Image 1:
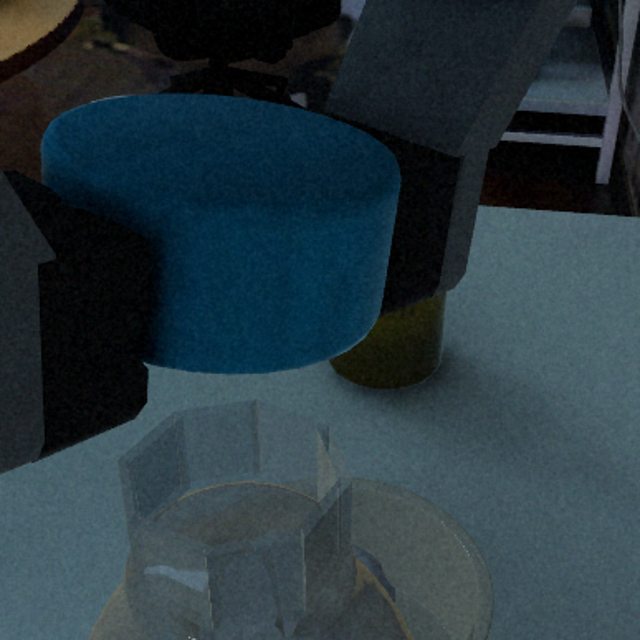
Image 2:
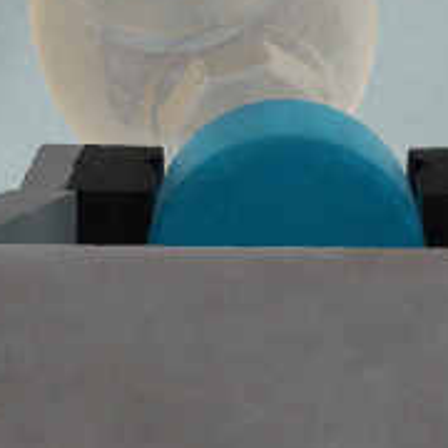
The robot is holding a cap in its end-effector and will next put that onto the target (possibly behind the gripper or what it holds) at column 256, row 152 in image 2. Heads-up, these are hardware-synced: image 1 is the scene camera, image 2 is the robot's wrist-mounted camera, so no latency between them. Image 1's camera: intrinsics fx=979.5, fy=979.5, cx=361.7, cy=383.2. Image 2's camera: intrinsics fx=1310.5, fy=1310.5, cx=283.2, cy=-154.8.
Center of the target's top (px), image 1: (234, 470)
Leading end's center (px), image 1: (217, 295)
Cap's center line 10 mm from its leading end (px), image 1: (223, 194)
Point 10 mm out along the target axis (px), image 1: (228, 396)
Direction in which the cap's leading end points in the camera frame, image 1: [-0.13, 0.85, 0.51]
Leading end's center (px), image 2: (284, 221)
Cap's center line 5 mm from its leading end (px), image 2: (285, 238)
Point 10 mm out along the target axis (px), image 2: (266, 181)
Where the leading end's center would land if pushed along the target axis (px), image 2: (259, 152)
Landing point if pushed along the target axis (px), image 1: (231, 472)
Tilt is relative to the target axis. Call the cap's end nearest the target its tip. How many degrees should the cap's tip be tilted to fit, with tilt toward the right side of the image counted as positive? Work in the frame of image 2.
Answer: -7°
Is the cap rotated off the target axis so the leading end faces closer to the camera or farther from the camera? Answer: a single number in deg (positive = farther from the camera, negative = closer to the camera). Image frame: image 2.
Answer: 4
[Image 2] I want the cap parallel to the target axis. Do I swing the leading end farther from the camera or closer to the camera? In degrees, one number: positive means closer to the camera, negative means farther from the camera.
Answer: 4
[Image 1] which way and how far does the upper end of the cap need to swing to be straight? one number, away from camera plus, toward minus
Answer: -4°
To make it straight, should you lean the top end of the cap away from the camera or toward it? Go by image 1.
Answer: toward
